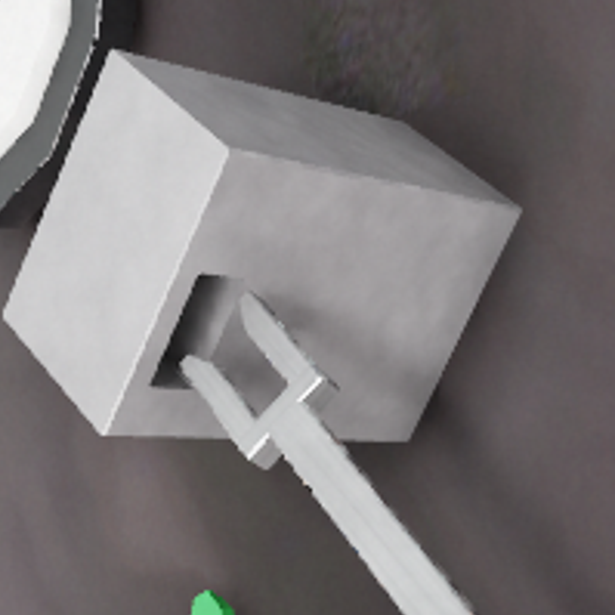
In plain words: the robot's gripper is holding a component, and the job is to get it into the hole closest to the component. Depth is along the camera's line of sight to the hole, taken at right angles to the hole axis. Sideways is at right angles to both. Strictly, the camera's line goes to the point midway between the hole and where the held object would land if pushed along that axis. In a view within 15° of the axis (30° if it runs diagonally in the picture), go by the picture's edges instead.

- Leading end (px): x=222, y=332
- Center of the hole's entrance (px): x=197, y=332
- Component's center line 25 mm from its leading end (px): x=304, y=437
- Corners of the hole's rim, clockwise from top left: x=198, y=272, x=246, y=278, x=196, y=389, x=148, y=387
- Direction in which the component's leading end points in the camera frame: [-0.55, -0.48, 0.68]
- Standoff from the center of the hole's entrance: 3 mm
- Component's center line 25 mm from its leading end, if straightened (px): x=324, y=434
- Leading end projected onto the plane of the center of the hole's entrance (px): x=210, y=320

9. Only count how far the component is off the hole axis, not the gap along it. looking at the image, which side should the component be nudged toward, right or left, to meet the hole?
left

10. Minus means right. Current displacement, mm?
-2 mm

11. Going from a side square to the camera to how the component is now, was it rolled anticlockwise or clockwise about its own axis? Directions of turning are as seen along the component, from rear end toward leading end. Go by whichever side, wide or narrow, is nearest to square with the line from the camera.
Anticlockwise

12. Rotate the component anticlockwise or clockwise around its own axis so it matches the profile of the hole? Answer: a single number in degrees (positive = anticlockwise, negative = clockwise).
22

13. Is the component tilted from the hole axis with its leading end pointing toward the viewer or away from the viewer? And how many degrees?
5 deg away

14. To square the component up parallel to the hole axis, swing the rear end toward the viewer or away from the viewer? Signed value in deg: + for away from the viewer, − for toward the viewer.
5
